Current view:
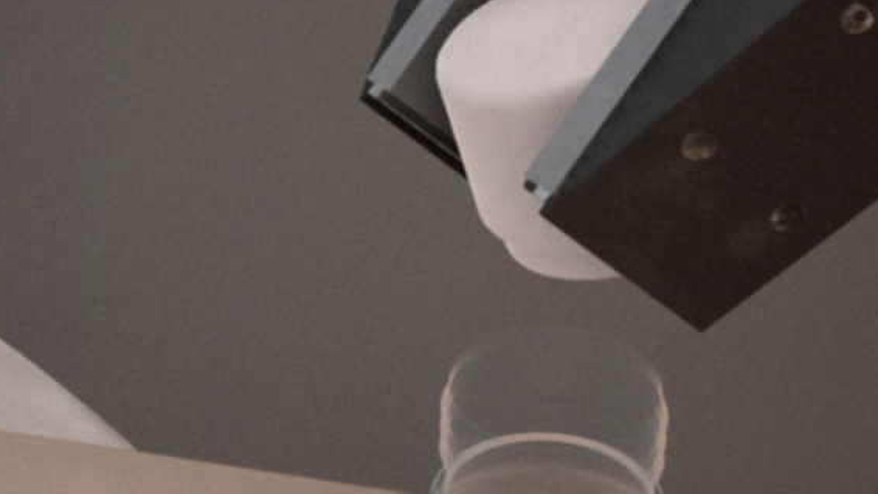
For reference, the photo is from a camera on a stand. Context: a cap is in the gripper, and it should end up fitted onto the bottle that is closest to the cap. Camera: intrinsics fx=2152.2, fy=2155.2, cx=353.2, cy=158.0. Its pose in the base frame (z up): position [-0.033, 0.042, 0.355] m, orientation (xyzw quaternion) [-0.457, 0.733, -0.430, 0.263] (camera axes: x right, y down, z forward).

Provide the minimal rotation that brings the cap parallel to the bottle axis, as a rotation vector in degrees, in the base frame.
[16, -10, 0]
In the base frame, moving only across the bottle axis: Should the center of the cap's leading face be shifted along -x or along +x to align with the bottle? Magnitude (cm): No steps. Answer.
+x, 0.03 cm
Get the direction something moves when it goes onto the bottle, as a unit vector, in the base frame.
[0.00, 0.00, -1.00]
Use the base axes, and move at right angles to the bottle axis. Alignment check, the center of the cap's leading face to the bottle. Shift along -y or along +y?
+y
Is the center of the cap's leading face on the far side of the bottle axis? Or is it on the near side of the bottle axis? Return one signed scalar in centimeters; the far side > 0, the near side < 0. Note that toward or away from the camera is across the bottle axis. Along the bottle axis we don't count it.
0.42
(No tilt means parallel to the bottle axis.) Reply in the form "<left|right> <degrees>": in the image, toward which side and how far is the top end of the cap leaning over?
left 19
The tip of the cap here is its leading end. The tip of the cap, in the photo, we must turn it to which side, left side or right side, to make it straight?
left
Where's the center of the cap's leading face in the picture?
[627, 208]
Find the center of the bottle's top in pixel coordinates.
[554, 399]
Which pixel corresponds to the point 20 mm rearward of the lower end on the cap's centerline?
[580, 56]
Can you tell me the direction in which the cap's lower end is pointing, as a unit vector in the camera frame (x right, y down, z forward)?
[0.31, 0.84, 0.44]
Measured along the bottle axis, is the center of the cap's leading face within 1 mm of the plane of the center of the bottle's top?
No
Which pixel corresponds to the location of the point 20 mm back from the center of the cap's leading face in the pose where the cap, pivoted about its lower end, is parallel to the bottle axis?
[640, 51]
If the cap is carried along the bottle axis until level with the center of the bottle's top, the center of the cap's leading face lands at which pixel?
[613, 384]
